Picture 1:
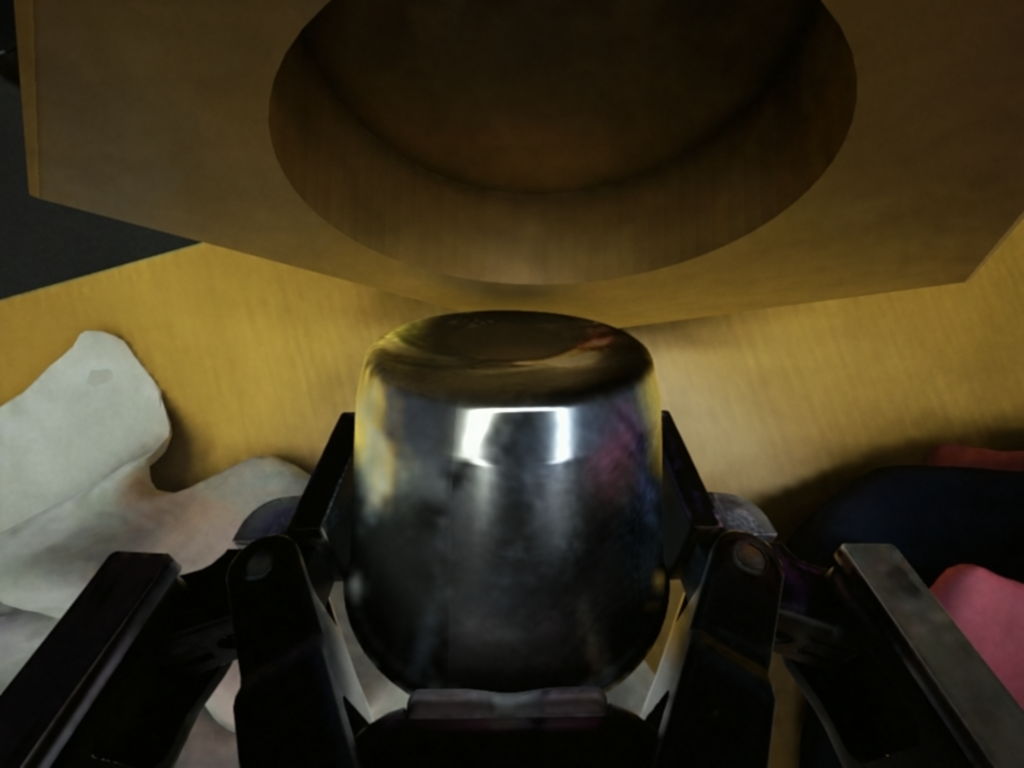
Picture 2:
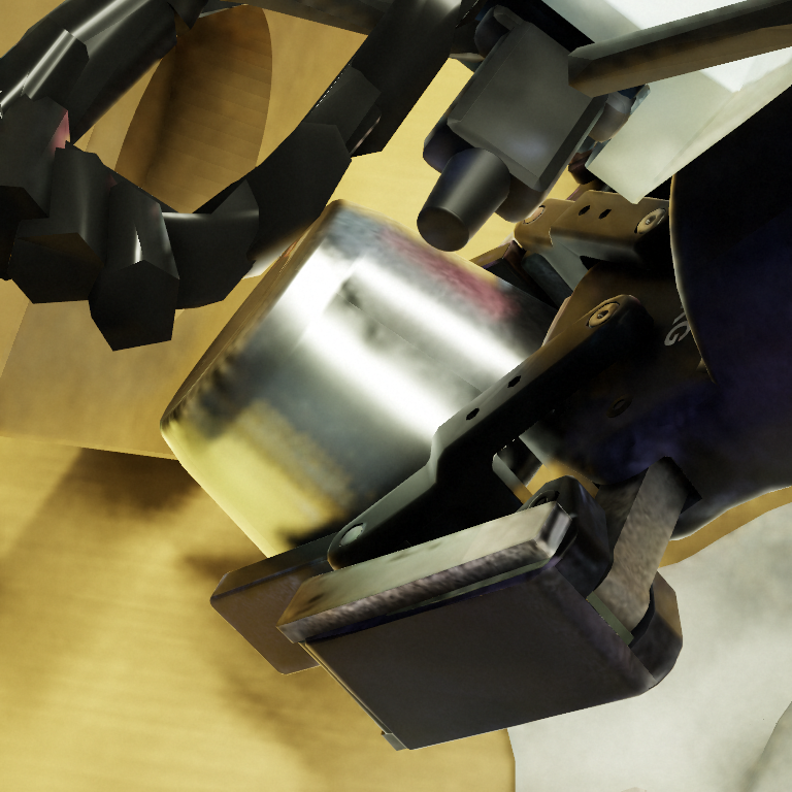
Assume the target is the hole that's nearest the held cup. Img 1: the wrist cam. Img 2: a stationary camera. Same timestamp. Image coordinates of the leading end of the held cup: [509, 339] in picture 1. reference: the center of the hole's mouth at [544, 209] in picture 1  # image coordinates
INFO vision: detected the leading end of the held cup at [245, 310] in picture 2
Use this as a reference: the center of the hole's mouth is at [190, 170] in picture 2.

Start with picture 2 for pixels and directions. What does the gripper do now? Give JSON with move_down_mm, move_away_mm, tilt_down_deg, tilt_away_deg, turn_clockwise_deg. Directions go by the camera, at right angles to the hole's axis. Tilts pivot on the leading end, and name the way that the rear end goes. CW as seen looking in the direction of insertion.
{"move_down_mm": -21.1, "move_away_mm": -15.6, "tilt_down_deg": -18, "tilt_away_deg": -21, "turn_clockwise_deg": 0}
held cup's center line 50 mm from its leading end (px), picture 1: [507, 526]
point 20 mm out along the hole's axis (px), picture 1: [543, 347]
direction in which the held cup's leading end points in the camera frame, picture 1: [0.01, -0.92, -0.40]
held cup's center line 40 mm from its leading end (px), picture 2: [408, 437]
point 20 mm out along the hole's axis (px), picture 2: [286, 205]
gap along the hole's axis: 14 mm
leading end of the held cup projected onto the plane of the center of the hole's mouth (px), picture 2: [179, 285]
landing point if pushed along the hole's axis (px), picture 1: [510, 271]
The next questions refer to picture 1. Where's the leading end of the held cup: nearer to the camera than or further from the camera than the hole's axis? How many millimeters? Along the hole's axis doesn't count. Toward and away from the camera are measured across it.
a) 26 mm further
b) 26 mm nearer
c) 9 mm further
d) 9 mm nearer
a
